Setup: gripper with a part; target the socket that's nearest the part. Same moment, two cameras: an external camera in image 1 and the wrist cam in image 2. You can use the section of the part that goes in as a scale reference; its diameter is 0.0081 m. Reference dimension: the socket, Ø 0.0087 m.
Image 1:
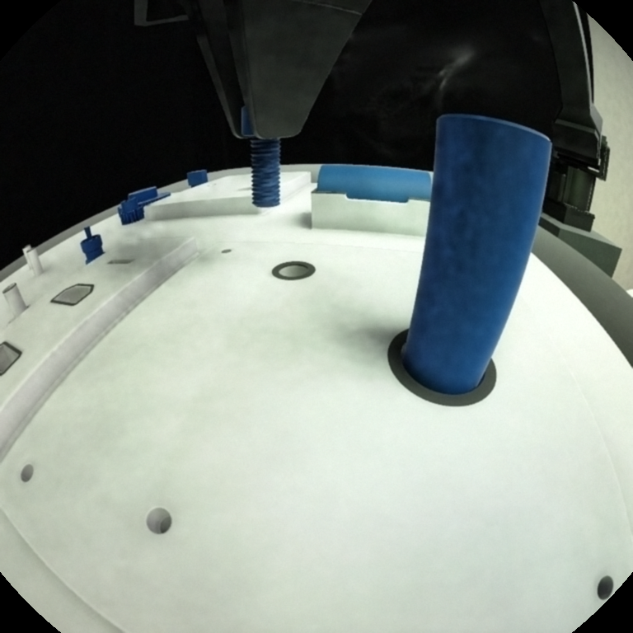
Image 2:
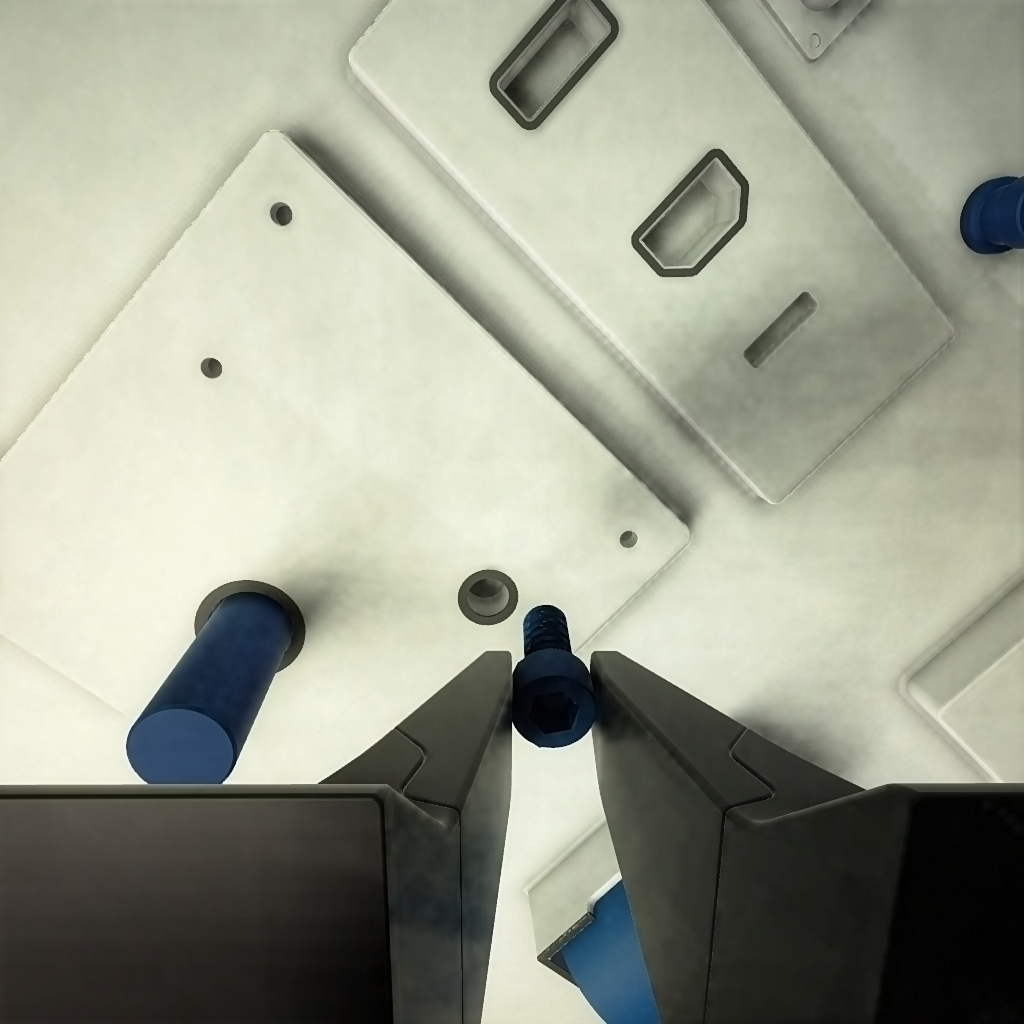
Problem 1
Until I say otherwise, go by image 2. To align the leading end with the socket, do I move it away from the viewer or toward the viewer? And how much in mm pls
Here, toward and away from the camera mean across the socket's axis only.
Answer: Away, 0.9 mm
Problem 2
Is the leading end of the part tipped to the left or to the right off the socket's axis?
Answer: Right
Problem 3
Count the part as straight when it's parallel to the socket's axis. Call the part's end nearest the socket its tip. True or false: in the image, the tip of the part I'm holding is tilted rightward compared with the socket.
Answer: True
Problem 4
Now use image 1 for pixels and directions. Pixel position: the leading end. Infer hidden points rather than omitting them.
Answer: (266, 203)
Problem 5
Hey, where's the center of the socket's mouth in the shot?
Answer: (293, 269)
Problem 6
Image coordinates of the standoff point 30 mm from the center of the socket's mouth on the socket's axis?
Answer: (288, 165)
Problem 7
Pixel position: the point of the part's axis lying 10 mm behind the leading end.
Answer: (265, 170)
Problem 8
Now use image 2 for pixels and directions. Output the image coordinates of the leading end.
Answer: (544, 623)
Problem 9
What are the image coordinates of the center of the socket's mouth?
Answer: (488, 597)
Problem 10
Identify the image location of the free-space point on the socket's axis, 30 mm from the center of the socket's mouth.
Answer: (499, 670)
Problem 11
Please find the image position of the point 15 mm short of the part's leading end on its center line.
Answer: (549, 665)
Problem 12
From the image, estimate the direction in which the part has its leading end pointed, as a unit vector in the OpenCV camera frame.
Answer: [0.00, -0.31, 0.95]
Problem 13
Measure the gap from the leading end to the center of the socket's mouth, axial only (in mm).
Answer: 18.6 mm
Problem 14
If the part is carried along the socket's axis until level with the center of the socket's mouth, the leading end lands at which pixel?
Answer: (532, 583)
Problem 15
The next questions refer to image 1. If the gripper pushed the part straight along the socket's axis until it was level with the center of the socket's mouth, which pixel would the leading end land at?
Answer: (271, 262)
